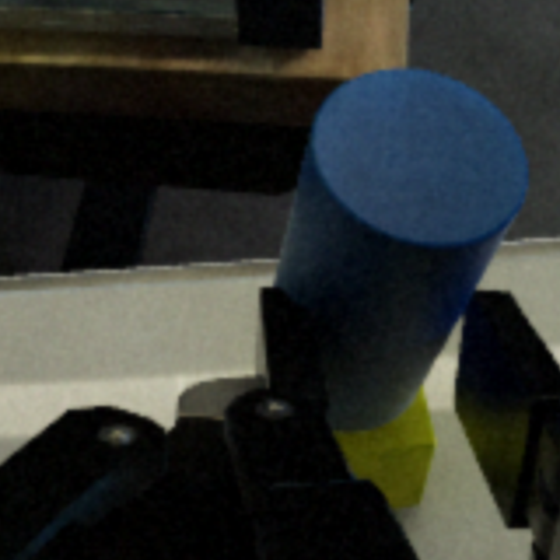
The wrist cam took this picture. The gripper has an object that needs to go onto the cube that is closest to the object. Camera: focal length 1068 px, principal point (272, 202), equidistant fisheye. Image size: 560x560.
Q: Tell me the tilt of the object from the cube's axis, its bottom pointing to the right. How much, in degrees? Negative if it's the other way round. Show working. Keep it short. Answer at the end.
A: Bottom at (342, 356)
50 mm back along its center line: (408, 199)
If it were straight, that would be at (354, 172)
The difference has a component of 55.6 px to the right
At about 7.07 px/mm, that's 55.6 / 7.07 = 7.9 mm
Its top leans asin(7.9 / 50) = 9° that way, so its bottom points to the left
Answer: -9
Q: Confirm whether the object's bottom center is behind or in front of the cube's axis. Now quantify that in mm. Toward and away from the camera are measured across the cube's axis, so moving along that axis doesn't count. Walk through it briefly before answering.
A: Bottom at (342, 356), cube at (346, 387)
Gap along the axis ≈ 4.0 mm
Pushed straight on, it lands at (341, 367)
Its miss has a component of 19.0 px away from the viewer
Scale that way ≈ 4.75 px/mm
Offset = 19.0 / 4.75 = 4.0 mm
Answer: 4.0 mm behind
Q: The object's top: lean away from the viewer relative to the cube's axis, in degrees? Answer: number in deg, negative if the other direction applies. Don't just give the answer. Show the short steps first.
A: Bottom at (342, 356)
50 mm back along its center line: (408, 199)
If it were straight, that would be at (354, 172)
The difference has a component of 19.0 px toward the viewer
At about 5.39 px/mm, that's 19.0 / 5.39 = 3.5 mm
Its top leans asin(3.5 / 50) = 4° that way, so its bottom points away from the viewer
Answer: -4
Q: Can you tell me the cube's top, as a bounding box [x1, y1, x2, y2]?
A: [258, 312, 439, 467]
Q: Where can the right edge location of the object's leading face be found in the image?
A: (423, 367)
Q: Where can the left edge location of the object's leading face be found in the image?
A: (259, 344)
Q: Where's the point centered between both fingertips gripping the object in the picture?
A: (379, 343)
